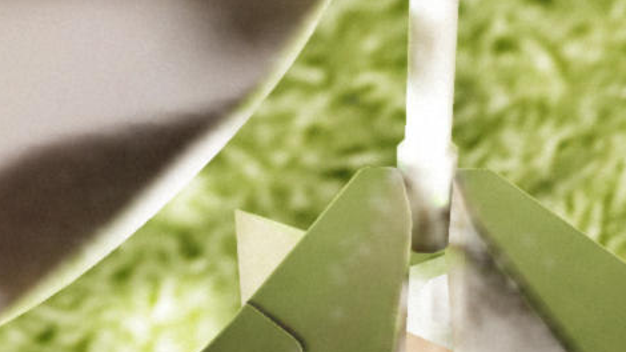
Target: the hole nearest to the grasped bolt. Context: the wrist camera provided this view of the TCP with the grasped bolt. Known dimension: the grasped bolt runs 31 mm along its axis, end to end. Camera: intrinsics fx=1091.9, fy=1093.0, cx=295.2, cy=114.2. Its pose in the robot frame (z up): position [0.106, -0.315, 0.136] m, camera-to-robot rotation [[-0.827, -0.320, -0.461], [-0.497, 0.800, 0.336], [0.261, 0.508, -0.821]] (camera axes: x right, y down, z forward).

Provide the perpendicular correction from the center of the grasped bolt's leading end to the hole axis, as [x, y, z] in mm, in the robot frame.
[-2.1, -1.4, 4.8]
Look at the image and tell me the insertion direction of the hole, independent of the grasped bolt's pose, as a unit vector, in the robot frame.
[-0.54, 0.84, 0.00]
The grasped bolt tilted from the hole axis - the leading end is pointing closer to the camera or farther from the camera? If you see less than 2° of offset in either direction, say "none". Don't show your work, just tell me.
none
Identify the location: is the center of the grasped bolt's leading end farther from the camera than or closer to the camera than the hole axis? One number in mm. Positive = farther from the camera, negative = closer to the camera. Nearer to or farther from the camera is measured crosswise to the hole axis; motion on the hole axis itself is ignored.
3.4
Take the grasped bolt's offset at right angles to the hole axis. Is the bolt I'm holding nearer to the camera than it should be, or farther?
It's farther than it should be.
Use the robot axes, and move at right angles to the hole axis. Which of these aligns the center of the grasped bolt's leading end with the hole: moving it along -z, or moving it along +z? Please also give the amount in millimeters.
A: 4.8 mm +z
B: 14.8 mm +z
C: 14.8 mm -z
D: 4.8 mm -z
A
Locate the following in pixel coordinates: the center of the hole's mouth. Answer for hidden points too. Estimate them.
(462, 300)
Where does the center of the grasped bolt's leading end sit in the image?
(424, 234)
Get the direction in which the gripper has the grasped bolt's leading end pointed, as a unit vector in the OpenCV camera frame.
[0.03, 0.84, 0.54]
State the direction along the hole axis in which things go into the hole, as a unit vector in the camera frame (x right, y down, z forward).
[0.03, 0.85, 0.53]
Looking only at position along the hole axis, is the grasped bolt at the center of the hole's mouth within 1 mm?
No
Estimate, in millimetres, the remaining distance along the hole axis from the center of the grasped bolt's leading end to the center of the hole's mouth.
5.3 mm
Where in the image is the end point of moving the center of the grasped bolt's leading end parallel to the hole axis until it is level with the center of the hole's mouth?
(422, 275)
